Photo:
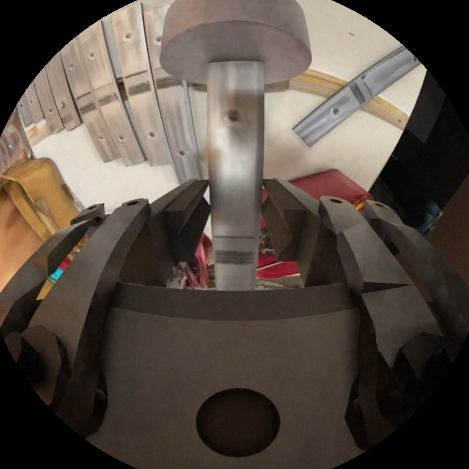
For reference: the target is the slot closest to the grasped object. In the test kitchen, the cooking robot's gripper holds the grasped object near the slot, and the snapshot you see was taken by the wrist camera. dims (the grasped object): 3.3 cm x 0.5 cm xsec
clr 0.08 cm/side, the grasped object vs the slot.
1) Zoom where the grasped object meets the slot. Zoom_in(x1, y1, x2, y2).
zoom_in(100, 10, 370, 280)
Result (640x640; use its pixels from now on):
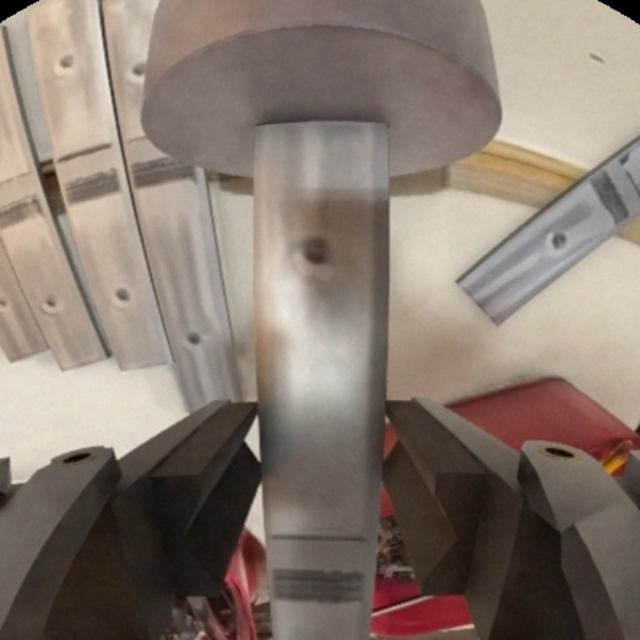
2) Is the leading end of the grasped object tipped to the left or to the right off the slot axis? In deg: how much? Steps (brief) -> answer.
Leading end at (321, 125)
50 mm back along its center line: (321, 300)
If it were straight, that would be at (323, 299)
The difference has a component of 1.9 px to the left
At about 4.08 px/mm, that's 1.9 / 4.08 = 0.5 mm
Its back end leans asin(0.5 / 50) = 1° that way, so its leading end points to the right
=> 1° right
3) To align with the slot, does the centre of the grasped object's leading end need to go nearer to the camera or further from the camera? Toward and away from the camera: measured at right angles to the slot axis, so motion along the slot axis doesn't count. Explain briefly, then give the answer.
Leading end at (321, 125), slot at (321, 126)
Gap along the axis ≈ 1.4 mm
Pushed straight in, it lands at (321, 121)
Its miss has a component of 4.5 px nearer to the camera
Scale that way ≈ 1.64 px/mm
Offset = 4.5 / 1.64 = 2.7 mm
=> Further
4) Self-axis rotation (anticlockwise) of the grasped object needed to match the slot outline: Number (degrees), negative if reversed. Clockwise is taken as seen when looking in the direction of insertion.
-3
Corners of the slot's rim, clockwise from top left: (252, 124), (390, 123), (386, 134), (256, 134)
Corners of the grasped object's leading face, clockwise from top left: (254, 125), (388, 123), (386, 131), (257, 133)
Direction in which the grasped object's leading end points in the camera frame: [0.00, -0.89, -0.46]
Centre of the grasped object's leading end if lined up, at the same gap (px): (321, 130)
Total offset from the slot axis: 2.7 mm
